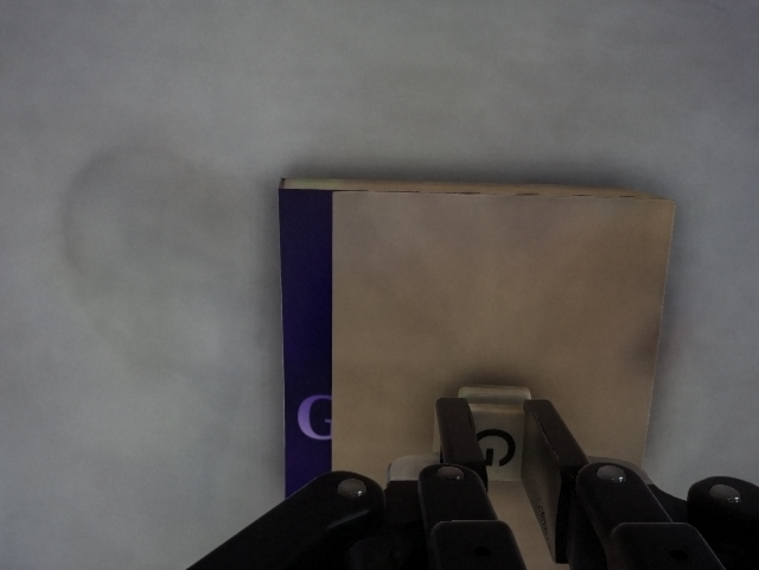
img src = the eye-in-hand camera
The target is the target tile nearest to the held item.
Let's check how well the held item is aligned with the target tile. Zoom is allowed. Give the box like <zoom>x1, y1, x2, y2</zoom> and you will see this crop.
<zoom>410, 280, 600, 470</zoom>
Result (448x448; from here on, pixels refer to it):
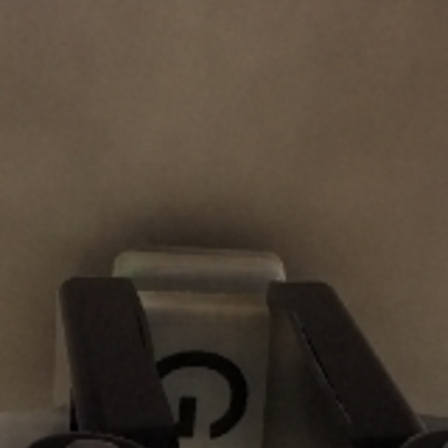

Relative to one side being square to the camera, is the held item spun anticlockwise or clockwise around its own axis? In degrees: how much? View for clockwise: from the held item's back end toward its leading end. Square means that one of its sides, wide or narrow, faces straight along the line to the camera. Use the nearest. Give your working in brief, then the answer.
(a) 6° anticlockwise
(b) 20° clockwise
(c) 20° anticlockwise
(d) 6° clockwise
Across its leading end, its midline runs from [93, 369] to [269, 374]
Square to the camera, that would run from [97, 396] to [266, 347]
So it's rolled about 20° clockwise
So: b

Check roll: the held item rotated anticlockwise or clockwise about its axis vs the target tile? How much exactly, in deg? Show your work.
Across its leading end, its midline runs from [93, 369] to [269, 374]
Matched to the target tile, that would run from [93, 369] to [269, 374]
So it's rolled about 0°
So: 0°

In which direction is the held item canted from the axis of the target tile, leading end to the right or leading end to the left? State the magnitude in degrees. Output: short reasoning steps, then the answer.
Leading end at [181, 371]
10 mm back along its center line: [196, 418]
If it were straight, that would be at [190, 416]
The difference has a component of 5.2 px to the right
At about 9.71 px/mm, that's 5.2 / 9.71 = 0.5 mm
Its back end leans asin(0.5 / 10) = 3° that way, so its leading end points to the left
So: Left, 3°

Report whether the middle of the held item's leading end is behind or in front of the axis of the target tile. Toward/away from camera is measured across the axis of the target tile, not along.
In front

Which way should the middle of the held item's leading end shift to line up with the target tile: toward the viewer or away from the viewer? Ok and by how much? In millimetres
Away, 1.6 mm
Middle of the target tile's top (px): [196, 349]
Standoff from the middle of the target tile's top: 7.9 mm
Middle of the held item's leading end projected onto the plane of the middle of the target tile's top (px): [175, 339]
